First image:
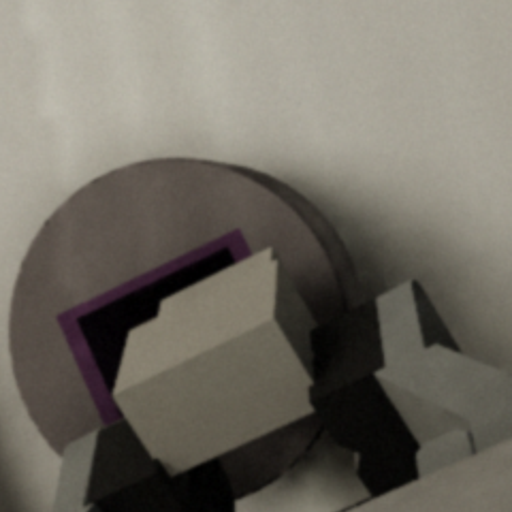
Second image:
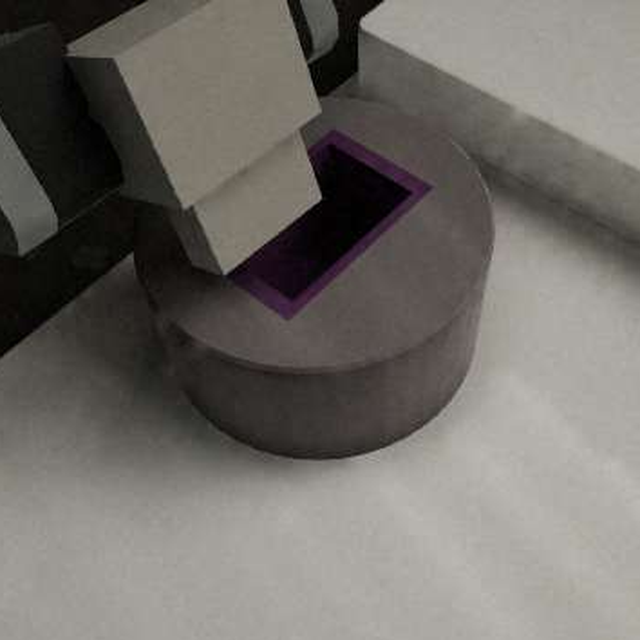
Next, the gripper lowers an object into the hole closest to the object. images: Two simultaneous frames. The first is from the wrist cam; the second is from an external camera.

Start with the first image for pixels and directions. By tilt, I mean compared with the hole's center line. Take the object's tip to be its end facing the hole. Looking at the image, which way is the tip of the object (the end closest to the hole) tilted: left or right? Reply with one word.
left
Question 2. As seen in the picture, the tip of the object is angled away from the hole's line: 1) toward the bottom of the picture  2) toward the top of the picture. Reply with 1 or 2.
2
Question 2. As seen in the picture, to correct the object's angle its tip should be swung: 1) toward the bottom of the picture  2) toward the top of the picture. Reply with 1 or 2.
1
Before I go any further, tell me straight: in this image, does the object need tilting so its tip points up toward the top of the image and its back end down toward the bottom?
No
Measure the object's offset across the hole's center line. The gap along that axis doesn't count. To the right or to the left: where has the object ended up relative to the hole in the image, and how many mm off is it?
To the right, 9.2 mm
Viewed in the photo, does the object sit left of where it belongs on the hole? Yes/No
No
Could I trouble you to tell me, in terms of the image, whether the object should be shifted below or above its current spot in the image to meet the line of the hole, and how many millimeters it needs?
Below, 5.2 mm
